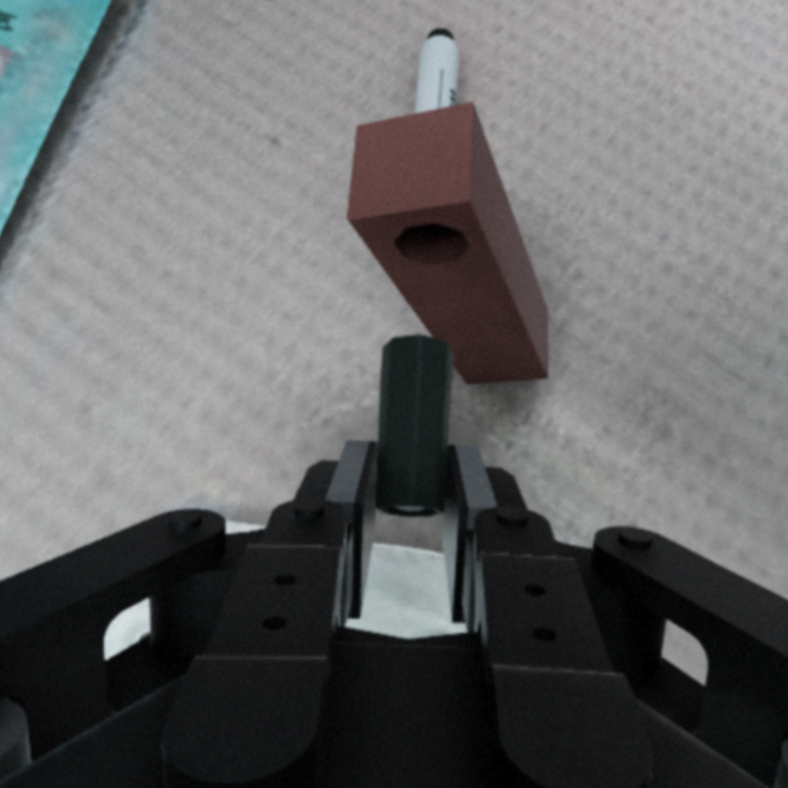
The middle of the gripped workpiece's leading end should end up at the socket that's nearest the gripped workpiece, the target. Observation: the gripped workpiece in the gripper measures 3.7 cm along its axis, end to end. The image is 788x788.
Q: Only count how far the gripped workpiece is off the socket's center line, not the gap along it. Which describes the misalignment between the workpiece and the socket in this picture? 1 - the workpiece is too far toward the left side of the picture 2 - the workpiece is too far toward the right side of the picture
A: 1
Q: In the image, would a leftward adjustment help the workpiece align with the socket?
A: No
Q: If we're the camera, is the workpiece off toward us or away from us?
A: away from us
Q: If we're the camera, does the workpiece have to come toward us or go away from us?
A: toward us
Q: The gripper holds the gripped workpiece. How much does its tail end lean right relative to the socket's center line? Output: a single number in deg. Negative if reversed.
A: 1
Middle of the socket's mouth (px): [431, 245]
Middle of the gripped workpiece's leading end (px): [417, 349]
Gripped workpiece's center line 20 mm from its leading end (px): [413, 434]
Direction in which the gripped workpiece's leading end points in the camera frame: [0.05, -0.93, 0.37]
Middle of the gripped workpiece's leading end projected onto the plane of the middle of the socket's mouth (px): [423, 259]
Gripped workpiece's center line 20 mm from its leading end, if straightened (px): [412, 434]
